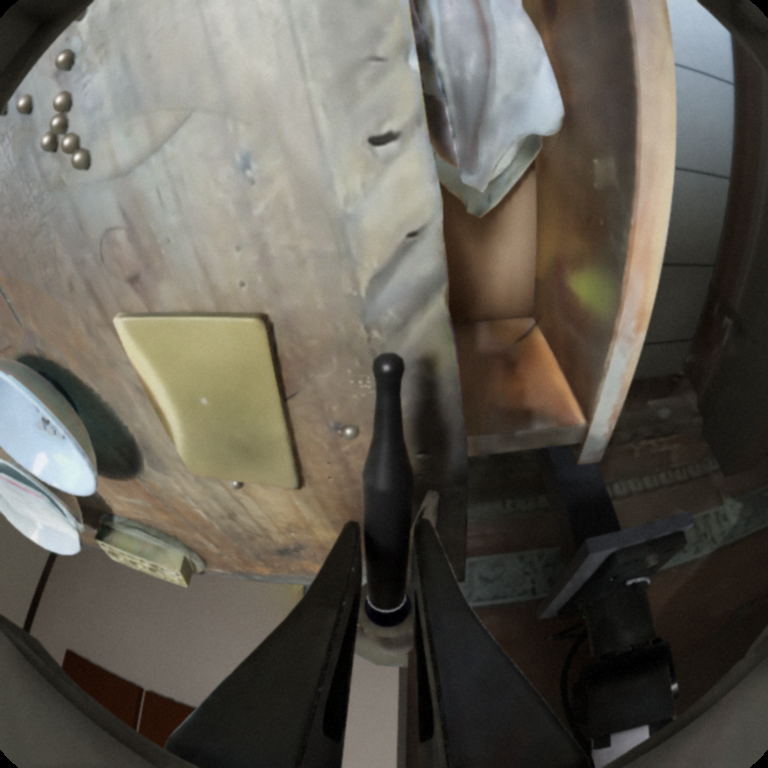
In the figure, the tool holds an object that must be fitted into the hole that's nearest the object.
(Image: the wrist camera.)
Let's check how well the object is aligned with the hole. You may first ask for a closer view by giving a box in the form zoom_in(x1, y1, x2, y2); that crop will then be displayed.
zoom_in(310, 500, 450, 640)
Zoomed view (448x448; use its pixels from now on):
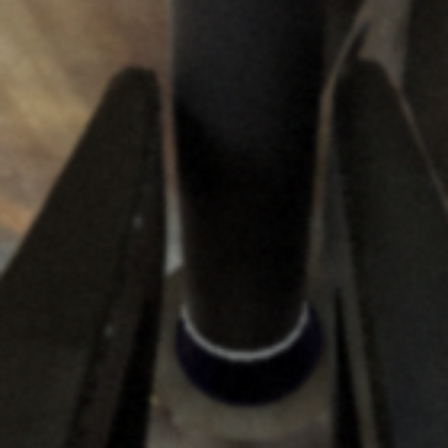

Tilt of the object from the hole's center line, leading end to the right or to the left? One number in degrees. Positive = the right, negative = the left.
-4

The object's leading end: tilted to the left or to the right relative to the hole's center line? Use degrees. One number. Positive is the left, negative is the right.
4

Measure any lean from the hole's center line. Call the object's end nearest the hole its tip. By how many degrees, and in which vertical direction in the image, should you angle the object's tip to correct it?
16° up

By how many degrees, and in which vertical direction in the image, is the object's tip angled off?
16° down

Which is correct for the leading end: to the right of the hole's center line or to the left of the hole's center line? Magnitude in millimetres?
0.3 mm right

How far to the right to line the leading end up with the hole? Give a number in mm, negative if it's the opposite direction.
-0.3
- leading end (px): (244, 320)
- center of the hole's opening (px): (248, 339)
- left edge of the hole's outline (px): (181, 339)
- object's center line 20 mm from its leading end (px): (245, 216)
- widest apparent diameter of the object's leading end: 112 px
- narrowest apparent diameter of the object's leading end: 90 px
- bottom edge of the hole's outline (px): (248, 401)
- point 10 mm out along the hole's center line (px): (242, 318)
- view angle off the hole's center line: 14°
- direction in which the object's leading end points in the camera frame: [0.00, 0.91, 0.42]
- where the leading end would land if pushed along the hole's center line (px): (250, 343)
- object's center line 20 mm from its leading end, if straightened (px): (230, 267)
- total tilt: 17°
